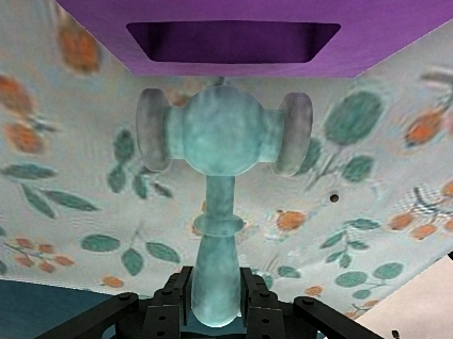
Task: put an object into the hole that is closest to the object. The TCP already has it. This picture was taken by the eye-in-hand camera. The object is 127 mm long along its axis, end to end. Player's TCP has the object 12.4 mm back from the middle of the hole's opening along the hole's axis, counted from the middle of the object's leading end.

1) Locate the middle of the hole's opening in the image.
x=230, y=46
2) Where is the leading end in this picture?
x=224, y=86
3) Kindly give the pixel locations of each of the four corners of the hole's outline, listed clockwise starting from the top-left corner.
x=120, y=19, x=348, y=20, x=307, y=64, x=152, y=63
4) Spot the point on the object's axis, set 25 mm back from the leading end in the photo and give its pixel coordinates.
x=221, y=149
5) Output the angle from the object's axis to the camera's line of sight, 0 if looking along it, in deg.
78
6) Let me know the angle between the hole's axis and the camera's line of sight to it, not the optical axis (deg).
71
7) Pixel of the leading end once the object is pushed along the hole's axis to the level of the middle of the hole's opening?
x=225, y=50
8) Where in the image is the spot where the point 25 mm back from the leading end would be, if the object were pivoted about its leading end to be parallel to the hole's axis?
x=221, y=149
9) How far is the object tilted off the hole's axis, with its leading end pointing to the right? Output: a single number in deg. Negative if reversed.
0
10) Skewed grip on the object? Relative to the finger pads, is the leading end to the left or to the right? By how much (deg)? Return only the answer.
2 degrees right
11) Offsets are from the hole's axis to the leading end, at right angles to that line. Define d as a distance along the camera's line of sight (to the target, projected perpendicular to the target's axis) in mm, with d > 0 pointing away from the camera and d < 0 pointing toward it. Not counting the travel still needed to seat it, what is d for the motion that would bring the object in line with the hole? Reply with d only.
-4.0
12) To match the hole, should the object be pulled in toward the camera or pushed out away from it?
Pulled in
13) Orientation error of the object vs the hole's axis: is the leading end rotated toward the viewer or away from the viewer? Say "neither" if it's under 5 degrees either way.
neither
